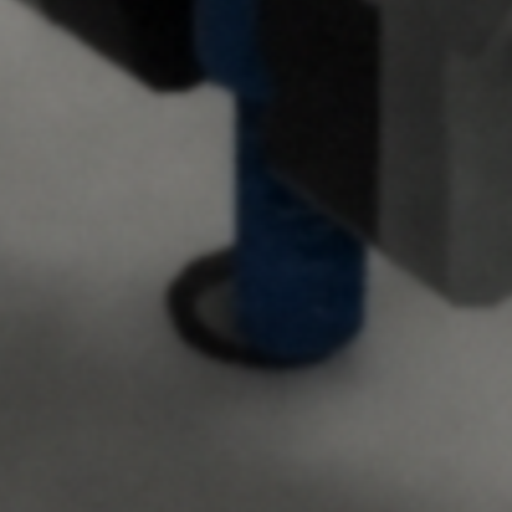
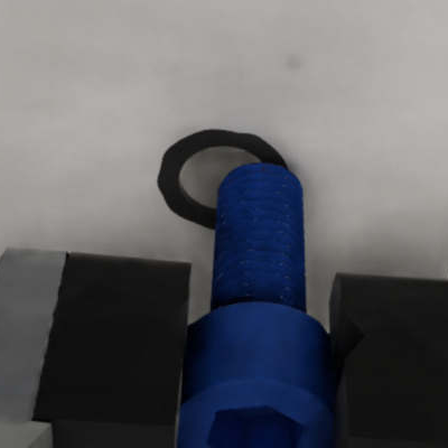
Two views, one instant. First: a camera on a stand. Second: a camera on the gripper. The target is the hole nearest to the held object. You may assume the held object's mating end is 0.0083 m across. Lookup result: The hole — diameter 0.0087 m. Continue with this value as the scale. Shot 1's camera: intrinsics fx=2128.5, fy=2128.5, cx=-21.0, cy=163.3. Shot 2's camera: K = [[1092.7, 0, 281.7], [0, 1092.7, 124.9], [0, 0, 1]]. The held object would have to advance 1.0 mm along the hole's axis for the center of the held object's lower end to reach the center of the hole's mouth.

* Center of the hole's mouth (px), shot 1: [263, 303]
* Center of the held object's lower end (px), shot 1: [299, 319]
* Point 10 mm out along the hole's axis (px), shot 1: [265, 180]
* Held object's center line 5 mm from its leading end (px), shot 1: [300, 257]
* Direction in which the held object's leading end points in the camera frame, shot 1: [0.07, 0.81, 0.58]
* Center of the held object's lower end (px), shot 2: [260, 191]
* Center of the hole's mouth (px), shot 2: [224, 182]
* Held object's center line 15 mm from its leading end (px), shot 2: [257, 305]
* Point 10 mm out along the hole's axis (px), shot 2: [220, 254]
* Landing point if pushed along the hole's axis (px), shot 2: [260, 184]
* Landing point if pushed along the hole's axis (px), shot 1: [298, 331]
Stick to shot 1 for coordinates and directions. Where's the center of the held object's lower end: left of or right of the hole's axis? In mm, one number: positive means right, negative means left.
2.3
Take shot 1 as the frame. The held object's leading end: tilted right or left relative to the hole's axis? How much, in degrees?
0°
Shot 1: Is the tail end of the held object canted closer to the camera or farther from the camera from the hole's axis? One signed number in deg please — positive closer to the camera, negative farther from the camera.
0
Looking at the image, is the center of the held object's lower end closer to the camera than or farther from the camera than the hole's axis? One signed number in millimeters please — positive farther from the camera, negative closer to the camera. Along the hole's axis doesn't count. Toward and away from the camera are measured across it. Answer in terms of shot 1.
-2.6
